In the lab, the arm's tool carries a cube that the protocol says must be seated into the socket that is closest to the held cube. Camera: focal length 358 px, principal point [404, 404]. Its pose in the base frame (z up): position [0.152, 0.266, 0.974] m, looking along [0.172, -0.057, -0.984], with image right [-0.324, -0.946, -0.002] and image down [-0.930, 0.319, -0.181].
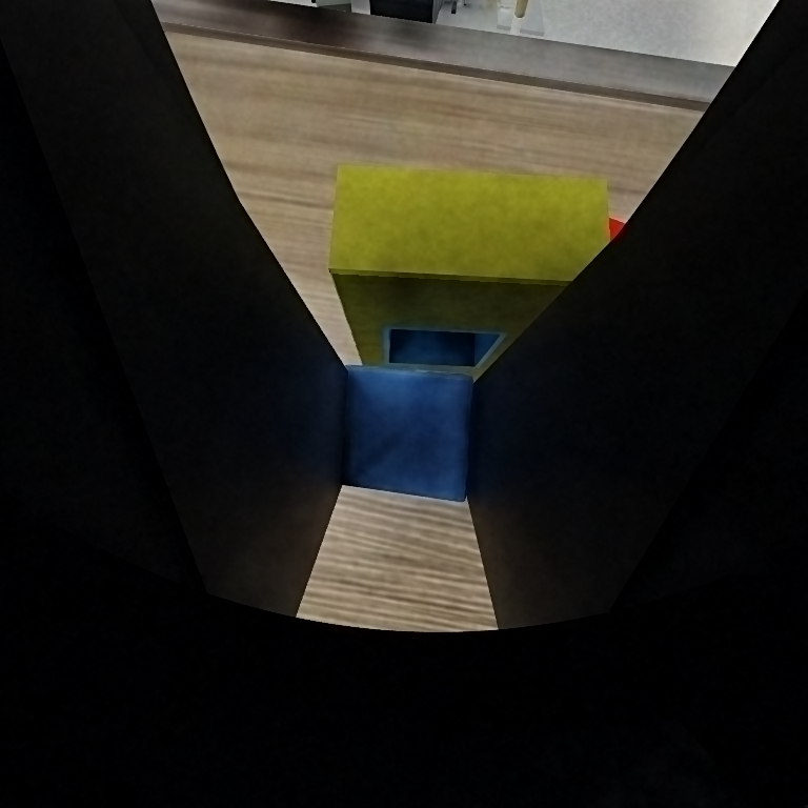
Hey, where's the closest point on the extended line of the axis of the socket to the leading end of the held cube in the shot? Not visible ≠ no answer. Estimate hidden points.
[436, 387]
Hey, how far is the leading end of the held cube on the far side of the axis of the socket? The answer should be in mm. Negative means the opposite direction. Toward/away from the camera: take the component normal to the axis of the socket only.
-19
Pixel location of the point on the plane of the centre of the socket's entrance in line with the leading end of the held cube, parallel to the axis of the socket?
[415, 325]
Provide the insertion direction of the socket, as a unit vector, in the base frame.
[0.93, -0.37, 0.00]
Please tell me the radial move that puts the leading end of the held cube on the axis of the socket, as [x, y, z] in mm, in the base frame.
[-2.7, -6.9, -19.1]
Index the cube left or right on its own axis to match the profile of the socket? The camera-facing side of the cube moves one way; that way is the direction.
right
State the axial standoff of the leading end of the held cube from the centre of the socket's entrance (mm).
12 mm
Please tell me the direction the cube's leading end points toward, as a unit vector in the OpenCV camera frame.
[0.07, -0.99, -0.10]
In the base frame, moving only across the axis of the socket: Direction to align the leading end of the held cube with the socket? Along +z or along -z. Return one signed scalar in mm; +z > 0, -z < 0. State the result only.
-19
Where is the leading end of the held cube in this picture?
[413, 369]
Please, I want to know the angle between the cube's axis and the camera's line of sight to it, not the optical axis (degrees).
90°
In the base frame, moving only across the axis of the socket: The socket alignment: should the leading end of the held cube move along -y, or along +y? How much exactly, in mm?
-y, 7 mm
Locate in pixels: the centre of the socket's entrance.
[437, 350]
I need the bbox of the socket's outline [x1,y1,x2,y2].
[386, 328, 500, 367]
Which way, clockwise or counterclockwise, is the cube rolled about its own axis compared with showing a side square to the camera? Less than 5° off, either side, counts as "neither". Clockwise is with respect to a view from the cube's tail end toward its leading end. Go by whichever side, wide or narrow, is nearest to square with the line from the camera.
counterclockwise
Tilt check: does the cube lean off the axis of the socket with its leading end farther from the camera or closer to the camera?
closer
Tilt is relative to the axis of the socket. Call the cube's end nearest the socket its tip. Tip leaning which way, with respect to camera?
Toward the camera.
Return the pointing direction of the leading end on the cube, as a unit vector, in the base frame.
[0.88, -0.38, 0.27]
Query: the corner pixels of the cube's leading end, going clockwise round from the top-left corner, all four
[339, 363], [474, 373], [470, 373], [372, 366]
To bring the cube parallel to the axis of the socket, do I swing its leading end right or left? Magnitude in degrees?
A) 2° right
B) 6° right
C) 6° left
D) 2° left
D
